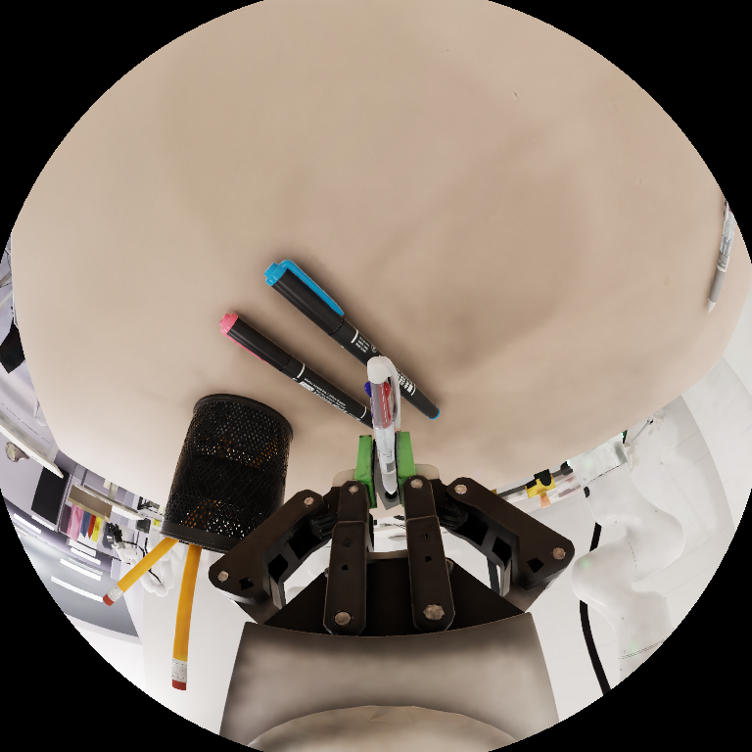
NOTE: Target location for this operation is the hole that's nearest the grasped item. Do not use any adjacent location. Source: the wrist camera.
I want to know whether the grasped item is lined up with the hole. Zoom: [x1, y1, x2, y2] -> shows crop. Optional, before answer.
[330, 450, 430, 550]
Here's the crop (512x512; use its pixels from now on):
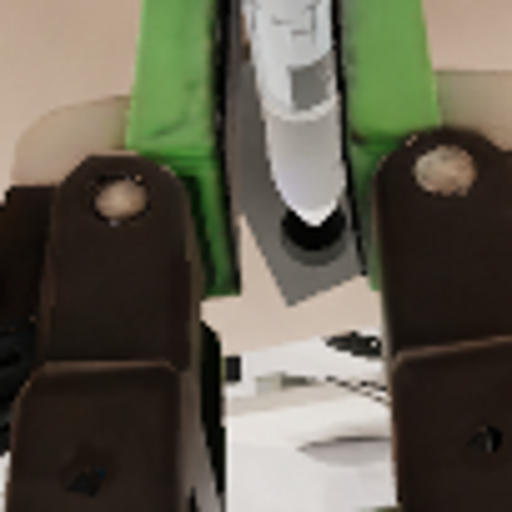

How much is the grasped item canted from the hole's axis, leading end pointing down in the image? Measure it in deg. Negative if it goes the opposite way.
26.4

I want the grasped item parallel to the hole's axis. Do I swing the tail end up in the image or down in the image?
down
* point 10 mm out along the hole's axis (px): [315, 241]
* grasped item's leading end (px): [315, 215]
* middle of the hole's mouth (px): [315, 232]
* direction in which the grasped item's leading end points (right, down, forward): [0.09, 0.70, 0.71]

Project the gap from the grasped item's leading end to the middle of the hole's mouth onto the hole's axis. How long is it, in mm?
Hard to tell when looking along the axis: probably 0 to 10 mm. A look from the side would settle it.

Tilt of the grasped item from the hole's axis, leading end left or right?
right

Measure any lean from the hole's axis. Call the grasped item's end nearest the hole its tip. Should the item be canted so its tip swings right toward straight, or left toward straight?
Left
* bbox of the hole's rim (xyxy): [280, 198, 350, 266]
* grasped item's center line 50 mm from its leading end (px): [299, 85]
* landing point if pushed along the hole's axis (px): [315, 213]

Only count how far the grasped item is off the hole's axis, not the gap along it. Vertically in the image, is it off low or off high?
High

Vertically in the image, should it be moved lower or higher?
Lower
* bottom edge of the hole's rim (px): [315, 266]
